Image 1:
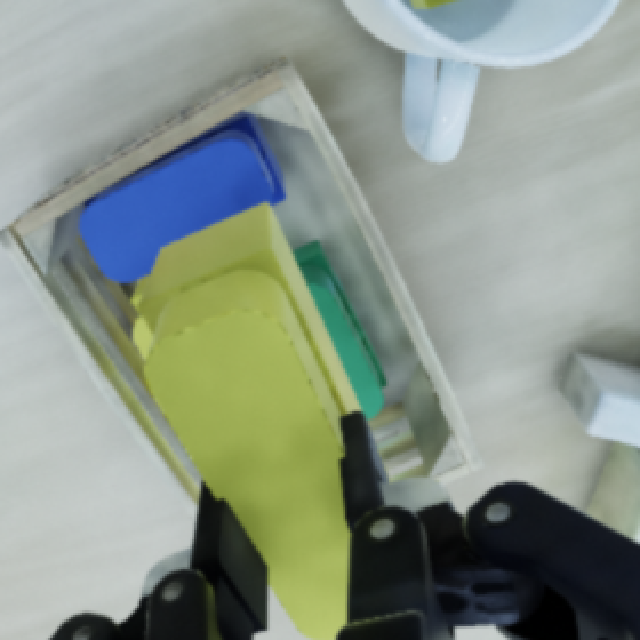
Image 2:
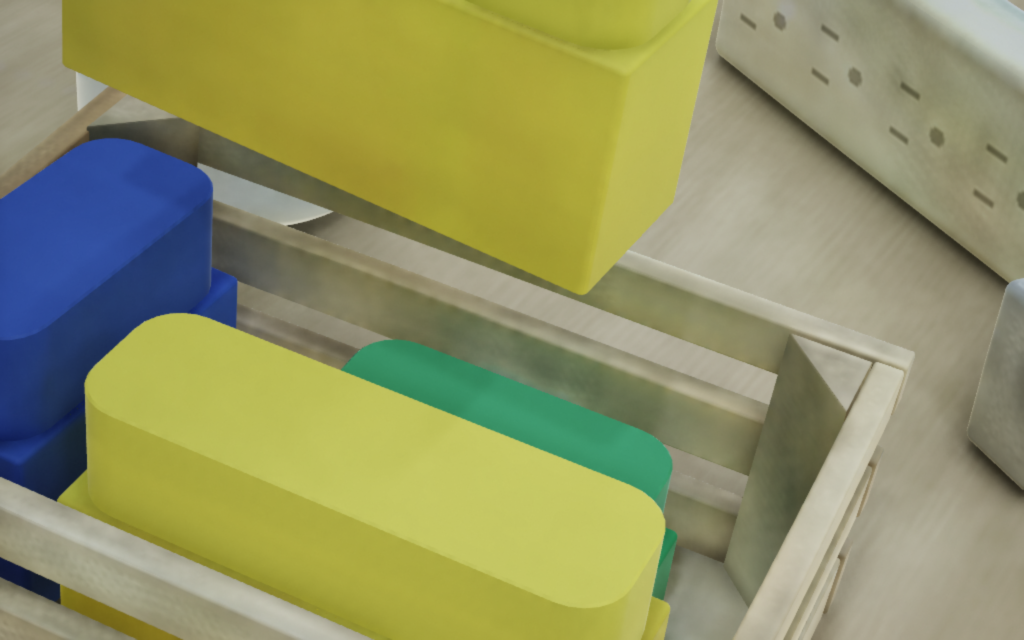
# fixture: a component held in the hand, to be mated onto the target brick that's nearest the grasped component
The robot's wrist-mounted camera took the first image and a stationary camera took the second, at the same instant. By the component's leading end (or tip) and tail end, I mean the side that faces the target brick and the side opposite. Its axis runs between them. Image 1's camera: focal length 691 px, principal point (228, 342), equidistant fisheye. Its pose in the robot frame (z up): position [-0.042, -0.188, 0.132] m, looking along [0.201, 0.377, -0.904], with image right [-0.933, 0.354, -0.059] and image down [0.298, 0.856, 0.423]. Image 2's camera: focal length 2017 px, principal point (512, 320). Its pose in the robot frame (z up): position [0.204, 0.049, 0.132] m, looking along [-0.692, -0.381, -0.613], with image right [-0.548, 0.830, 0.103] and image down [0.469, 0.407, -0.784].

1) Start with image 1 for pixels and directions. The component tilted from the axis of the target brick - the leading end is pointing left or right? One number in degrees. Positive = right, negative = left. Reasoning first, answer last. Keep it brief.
Leading end at (285, 373)
50 mm back along its center line: (293, 483)
If it were straight, that would be at (288, 479)
The difference has a component of 4.3 px right
At about 4.58 px/mm, that's 4.3 / 4.58 = 0.9 mm
Its tail end leans asin(0.9 / 50) = 1° that way, so its leading end points left
Final answer: -1

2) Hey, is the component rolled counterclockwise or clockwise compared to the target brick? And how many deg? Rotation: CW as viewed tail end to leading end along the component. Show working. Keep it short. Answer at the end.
Across its leading end, its midline runs from (235, 392) to (337, 353)
Matched to the target brick, that would run from (236, 395) to (335, 350)
So it's rolled about 4° clockwise
Final answer: 4° clockwise

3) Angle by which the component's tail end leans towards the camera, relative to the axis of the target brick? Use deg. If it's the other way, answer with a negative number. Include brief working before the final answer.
If it were straight, the component would be seen about 28° from end-on
It's seen about 29° from end-on
Its tail end leans 29 - 28 = 1° farther from the camera, so its leading end points closer to the camera
Final answer: -1

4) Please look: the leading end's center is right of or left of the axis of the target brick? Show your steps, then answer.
Leading end at (285, 373), target brick at (324, 363)
Gap along the axis ≈ 51.6 mm
Pushed straight on, it lands at (283, 304)
Its miss has a component of 35.2 px left
Scale that way ≈ 2.82 px/mm
Offset = 35.2 / 2.82 = 12.5 mm
Final answer: Left

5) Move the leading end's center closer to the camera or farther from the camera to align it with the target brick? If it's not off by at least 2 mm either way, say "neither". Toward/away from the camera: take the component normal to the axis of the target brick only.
Farther

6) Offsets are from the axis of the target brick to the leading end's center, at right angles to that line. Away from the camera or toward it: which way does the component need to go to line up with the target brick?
away
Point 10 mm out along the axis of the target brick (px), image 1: (326, 375)
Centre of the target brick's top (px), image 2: (494, 430)
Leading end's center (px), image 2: (364, 132)
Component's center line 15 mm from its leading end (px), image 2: (372, 49)
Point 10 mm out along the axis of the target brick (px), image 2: (500, 384)
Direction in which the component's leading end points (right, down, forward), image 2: [-0.13, 0.78, 0.61]
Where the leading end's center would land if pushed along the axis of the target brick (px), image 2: (346, 384)

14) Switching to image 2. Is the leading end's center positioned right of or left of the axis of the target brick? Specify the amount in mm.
25.9 mm left

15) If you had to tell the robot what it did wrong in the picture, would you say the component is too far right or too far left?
I'd say it's too far left.

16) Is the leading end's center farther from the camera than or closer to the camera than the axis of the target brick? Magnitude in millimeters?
8.2 mm farther
